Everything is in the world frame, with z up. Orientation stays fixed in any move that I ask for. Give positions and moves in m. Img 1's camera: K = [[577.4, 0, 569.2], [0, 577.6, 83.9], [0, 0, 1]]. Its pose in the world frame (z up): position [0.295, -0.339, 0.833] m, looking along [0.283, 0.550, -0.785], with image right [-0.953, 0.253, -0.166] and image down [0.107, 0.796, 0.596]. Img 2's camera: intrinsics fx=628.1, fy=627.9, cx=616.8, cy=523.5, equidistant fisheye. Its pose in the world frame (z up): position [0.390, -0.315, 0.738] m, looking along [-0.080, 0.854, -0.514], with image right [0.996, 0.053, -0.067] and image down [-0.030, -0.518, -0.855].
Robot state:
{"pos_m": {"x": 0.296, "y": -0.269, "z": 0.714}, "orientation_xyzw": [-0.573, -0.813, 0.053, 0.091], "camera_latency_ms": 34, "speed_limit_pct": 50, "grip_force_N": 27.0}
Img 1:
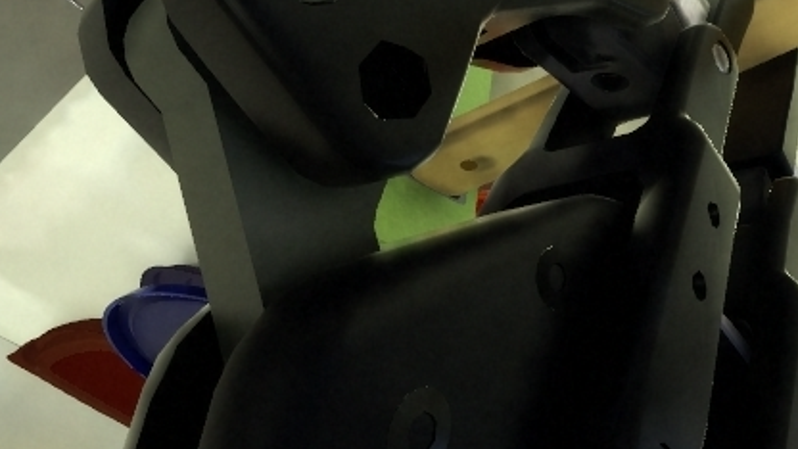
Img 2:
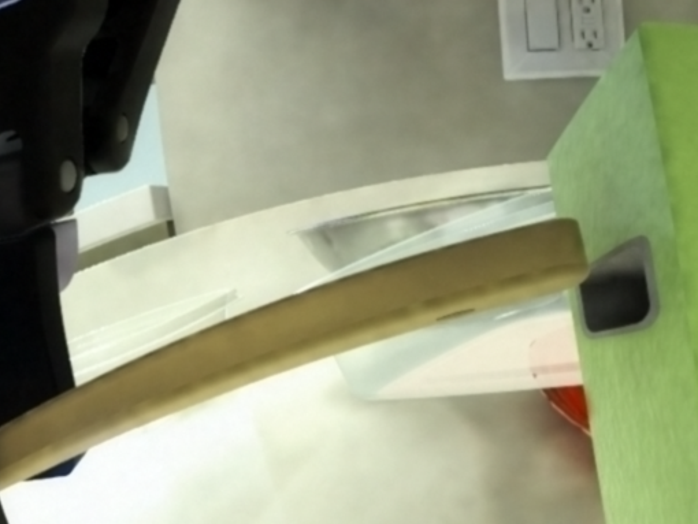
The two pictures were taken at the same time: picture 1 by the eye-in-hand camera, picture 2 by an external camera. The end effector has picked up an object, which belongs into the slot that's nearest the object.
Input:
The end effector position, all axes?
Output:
{"x": 0.296, "y": -0.269, "z": 0.714}
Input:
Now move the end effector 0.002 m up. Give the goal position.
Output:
{"x": 0.296, "y": -0.269, "z": 0.716}
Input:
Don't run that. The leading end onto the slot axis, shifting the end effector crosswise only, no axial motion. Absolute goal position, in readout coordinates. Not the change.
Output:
{"x": 0.295, "y": -0.266, "z": 0.708}
